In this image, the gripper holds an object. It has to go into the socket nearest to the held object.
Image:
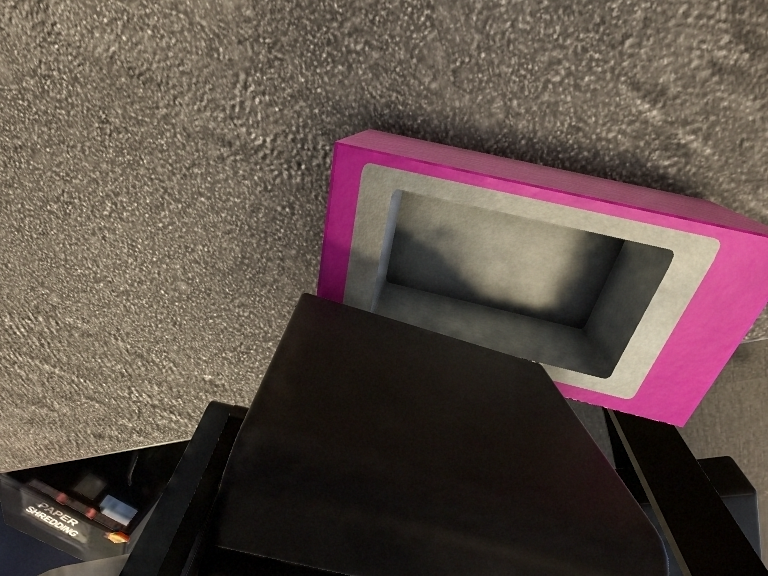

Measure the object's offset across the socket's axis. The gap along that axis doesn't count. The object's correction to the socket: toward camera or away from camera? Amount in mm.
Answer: Toward camera, 27.7 mm.
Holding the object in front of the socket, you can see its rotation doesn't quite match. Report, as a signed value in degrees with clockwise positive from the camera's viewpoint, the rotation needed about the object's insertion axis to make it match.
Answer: -8 degrees
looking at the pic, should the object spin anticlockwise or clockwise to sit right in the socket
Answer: anticlockwise
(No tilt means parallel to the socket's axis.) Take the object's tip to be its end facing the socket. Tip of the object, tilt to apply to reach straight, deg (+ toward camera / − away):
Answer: 4°
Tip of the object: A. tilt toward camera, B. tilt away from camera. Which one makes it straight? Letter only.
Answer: A
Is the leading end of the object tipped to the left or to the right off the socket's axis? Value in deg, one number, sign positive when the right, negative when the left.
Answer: -11
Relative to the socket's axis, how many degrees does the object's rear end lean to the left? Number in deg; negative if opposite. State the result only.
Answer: -11
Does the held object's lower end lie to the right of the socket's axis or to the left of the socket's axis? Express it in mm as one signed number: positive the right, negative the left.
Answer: -27.2
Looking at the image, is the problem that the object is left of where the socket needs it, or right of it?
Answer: It's left of it.
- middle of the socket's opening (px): (506, 289)
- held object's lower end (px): (403, 387)
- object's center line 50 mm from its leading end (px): (420, 552)
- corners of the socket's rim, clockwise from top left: (393, 187), (677, 251), (608, 379), (368, 319)
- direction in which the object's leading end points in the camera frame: [-0.01, -0.35, 0.94]
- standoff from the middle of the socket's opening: 10.8 mm
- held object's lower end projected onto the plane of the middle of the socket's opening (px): (408, 365)
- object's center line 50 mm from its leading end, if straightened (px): (367, 561)
